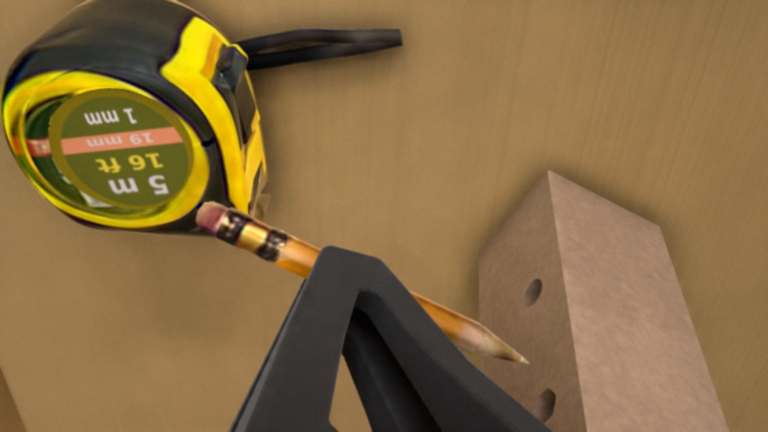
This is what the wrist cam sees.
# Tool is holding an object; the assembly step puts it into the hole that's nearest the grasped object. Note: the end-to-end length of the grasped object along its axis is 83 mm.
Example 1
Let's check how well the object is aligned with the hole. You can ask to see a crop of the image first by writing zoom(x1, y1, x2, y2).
zoom(400, 182, 650, 432)
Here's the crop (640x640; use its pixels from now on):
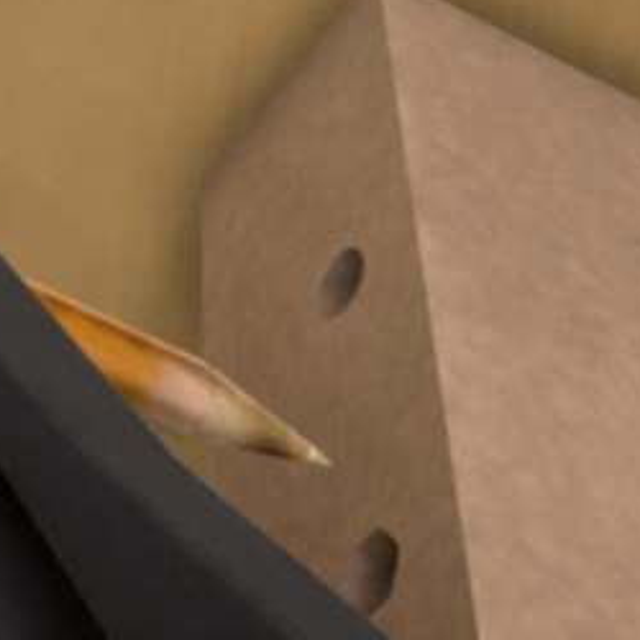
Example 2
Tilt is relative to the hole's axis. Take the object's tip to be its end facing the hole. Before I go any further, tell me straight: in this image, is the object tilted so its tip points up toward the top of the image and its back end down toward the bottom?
No
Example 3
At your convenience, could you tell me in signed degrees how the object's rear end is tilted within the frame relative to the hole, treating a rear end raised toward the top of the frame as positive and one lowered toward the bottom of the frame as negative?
+2°
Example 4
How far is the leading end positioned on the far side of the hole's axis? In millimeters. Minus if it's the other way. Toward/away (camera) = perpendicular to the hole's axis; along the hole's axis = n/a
-4.3
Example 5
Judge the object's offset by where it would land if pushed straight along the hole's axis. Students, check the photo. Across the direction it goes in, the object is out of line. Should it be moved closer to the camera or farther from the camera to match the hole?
Farther
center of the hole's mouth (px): (369, 575)
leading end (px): (333, 465)
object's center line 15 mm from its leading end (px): (193, 399)
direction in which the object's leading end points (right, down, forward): [0.88, 0.44, 0.18]
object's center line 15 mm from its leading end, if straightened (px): (193, 404)
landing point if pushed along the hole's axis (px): (422, 504)
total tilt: 2°
